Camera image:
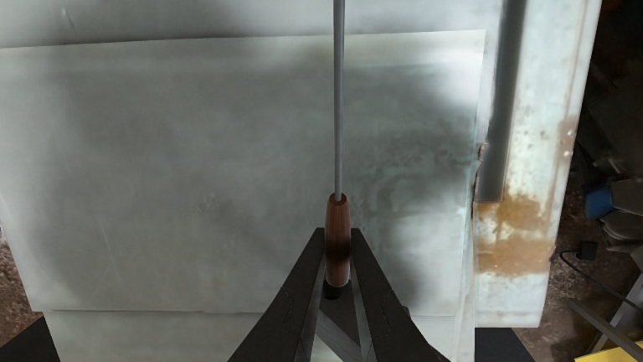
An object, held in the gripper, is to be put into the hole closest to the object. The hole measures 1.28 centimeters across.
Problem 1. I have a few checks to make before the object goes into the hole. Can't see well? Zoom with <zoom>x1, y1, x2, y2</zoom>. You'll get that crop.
<zoom>270, 180, 400, 310</zoom>
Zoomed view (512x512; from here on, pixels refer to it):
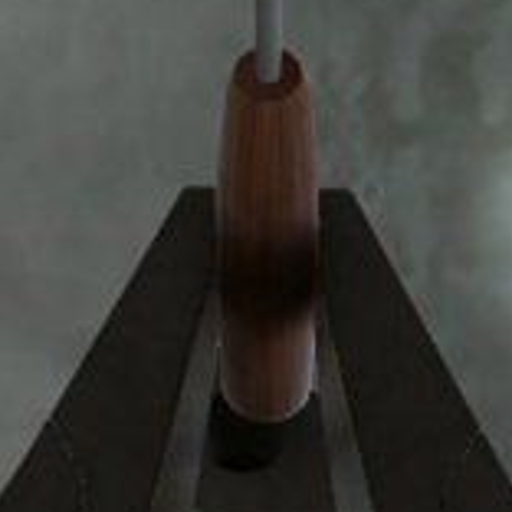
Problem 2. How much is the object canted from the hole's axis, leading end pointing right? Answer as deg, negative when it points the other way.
0
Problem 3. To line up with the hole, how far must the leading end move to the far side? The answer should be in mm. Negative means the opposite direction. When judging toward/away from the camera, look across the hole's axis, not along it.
0
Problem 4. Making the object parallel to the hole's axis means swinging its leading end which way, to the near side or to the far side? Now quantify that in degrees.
near side, 7 degrees
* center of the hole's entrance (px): [242, 428]
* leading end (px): [266, 384]
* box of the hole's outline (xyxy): [197, 386, 288, 472]
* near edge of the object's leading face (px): [266, 426]
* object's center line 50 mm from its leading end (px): [267, 190]
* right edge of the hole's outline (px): [288, 428]
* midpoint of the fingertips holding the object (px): [277, 202]
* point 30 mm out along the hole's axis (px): [239, 312]
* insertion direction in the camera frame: [0.04, 0.72, 0.69]
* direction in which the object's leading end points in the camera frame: [0.04, 0.63, 0.77]
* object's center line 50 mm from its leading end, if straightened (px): [266, 144]
